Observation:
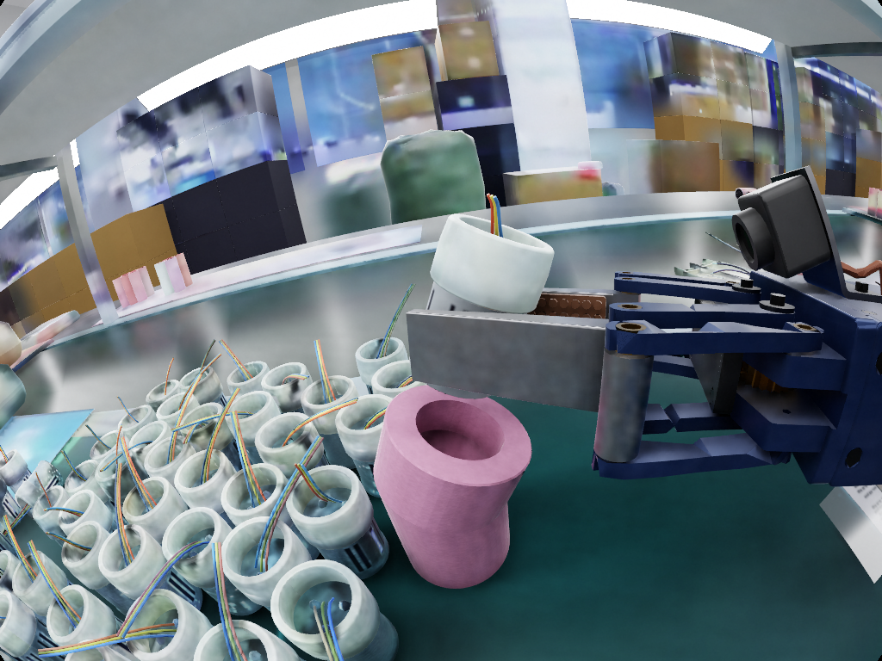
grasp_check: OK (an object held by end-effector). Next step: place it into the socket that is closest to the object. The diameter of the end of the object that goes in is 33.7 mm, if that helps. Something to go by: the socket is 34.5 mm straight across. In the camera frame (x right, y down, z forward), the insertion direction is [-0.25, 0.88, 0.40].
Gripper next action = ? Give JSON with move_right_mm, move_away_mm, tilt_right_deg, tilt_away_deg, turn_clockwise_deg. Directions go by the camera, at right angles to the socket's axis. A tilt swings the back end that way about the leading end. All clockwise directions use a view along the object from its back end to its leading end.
{"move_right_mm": 8.8, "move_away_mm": -4.7, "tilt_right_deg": -2, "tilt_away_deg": 1, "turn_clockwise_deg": 0}
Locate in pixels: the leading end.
(454, 370)
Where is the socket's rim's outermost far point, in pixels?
(467, 403)
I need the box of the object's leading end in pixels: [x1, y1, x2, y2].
[408, 346, 498, 400]
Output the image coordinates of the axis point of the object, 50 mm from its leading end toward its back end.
(500, 237)
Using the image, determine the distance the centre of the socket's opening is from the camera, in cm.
14.3 cm
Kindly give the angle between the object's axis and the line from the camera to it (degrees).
60°
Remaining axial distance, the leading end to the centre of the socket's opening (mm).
19.7 mm
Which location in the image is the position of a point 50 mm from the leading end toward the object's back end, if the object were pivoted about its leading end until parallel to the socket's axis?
(496, 236)
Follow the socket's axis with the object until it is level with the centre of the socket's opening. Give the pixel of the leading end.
(441, 413)
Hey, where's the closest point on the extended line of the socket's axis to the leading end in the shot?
(476, 385)
